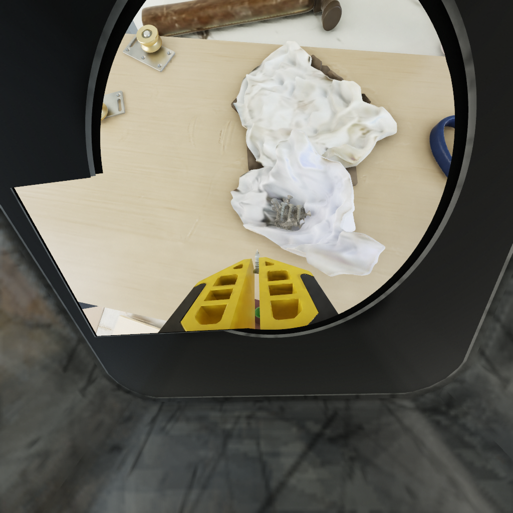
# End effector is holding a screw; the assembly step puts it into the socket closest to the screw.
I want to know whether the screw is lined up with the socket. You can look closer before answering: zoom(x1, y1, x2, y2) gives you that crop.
zoom(210, 250, 310, 350)
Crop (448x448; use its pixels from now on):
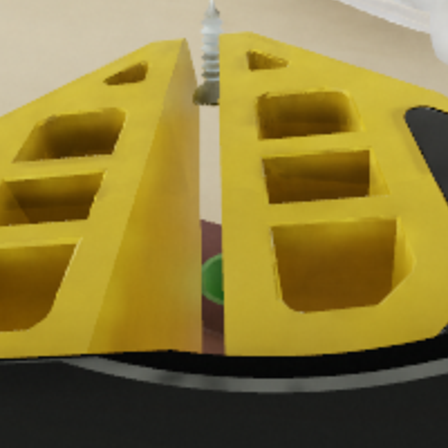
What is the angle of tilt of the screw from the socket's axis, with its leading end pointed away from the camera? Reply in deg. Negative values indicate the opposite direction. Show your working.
If it were straight, the screw would be seen about 62° from end-on
It's seen about 73° from end-on
Its rear end leans 73 - 62 = 11° further from the camera, so its leading end points nearer to the camera
Final answer: -11
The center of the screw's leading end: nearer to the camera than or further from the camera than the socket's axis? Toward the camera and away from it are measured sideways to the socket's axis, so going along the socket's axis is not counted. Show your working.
Leading end at (212, 103), socket at (236, 277)
Gap along the axis ≈ 28.9 mm
Pushed straight in, it lands at (220, 255)
Its miss has a component of 22.6 px further from the camera
Scale that way ≈ 4.17 px/mm
Offset = 22.6 / 4.17 = 5.4 mm
Final answer: further
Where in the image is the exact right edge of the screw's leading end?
(236, 103)
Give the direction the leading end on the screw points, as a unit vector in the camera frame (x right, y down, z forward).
[0.01, 0.98, 0.19]
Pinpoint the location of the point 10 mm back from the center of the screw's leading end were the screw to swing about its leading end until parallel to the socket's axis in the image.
(209, 42)
